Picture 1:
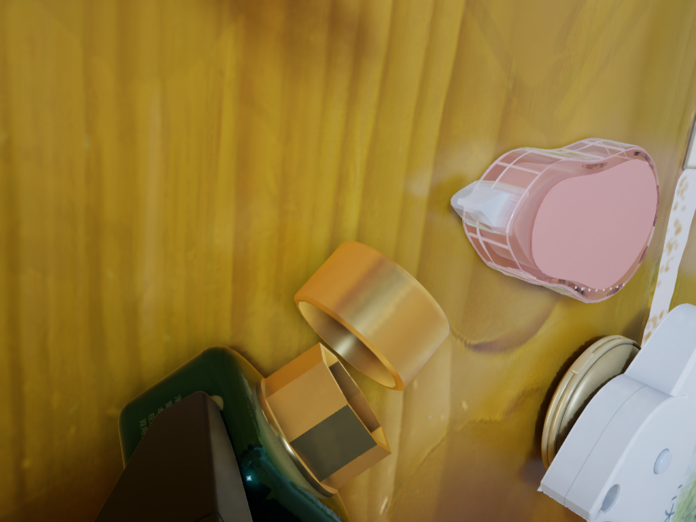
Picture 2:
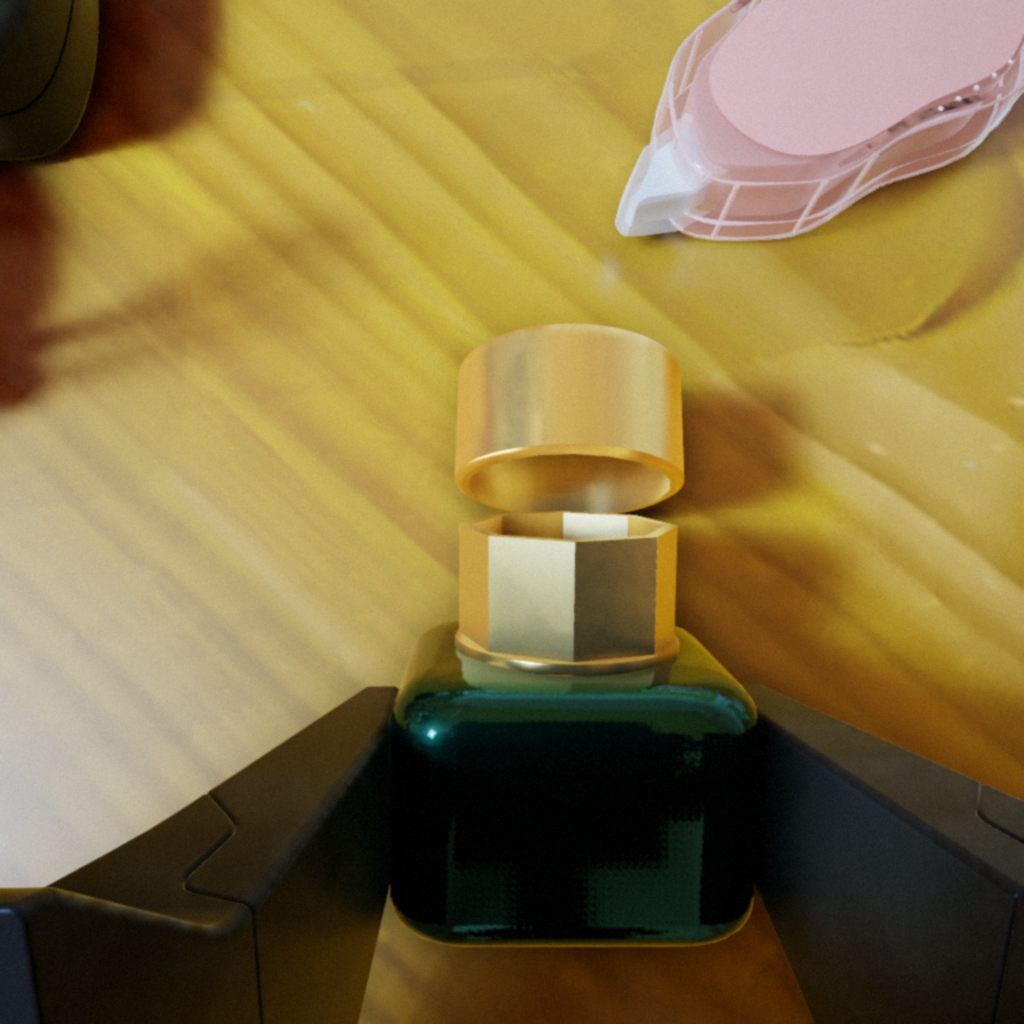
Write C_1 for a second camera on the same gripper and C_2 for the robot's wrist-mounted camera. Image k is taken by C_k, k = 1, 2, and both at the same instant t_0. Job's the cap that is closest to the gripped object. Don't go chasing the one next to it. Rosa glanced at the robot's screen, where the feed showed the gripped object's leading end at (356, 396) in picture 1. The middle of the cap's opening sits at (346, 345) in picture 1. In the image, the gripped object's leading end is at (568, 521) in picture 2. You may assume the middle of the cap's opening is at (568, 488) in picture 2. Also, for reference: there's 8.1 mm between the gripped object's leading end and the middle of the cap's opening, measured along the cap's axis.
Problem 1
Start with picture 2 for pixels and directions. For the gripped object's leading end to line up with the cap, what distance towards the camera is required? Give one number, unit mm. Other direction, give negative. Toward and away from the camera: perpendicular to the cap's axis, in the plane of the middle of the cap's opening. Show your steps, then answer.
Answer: Picture 2: leading end at (568, 521), cap at (568, 488)
Picture 1: leading end at (356, 396), cap at (346, 345)
Let g be the gap along the axis, d the offset away from picture 2's camera, and s the offset to the right in picture 2
s ≈ 0.0 mm
In picture 2 it looks 3.9 mm out along the axis: 0.95 g + 0.3 d = 3.9
In picture 1 it looks 8.1 mm across the axis (right is positive): -0.64 d + 0.77 s = 8.1
Solving: g = 8.1 mm, d = -12.7 mm
So: -12.7
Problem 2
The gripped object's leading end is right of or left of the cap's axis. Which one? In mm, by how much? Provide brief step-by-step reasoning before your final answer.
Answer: Leading end at (568, 521), cap at (568, 488)
Gap along the axis ≈ 8.1 mm
Pushed straight in, it lands at (568, 456)
Its miss has a component of 0.1 px right
Scale that way ≈ 7.9 px/mm
Offset = 0.1 / 7.9 = 0.0 mm
So: 0.0 mm
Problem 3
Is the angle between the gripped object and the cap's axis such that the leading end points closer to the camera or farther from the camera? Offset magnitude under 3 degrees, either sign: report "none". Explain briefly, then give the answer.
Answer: If it were straight, the gripped object would be seen about 75° from end-on
It's seen about 96° from end-on
Its rear end leans 96 - 75 = 21° farther from the camera, so its leading end points closer to the camera
So: Closer
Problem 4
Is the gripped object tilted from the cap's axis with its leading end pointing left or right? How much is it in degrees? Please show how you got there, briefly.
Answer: Leading end at (568, 521)
30 mm back along its center line: (562, 768)
If it were straight, that would be at (567, 789)
The difference has a component of 5.0 px left
At about 8.77 px/mm, that's 5.0 / 8.77 = 0.6 mm
Its rear end leans asin(0.6 / 30) = 1° that way, so its leading end points right
So: Right, 1 degree
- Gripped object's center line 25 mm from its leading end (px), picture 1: (252, 467)
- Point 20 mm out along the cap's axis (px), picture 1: (283, 417)
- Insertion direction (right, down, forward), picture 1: [0.64, -0.71, 0.28]
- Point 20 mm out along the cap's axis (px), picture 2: (567, 637)
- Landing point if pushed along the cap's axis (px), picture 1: (382, 364)
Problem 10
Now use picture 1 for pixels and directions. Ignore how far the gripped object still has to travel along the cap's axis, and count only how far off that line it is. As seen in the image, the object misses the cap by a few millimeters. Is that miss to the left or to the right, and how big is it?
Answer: To the right, 8.4 mm
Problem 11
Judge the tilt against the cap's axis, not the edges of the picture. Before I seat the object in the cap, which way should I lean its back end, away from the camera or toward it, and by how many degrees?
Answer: Toward the camera, by 16 degrees.
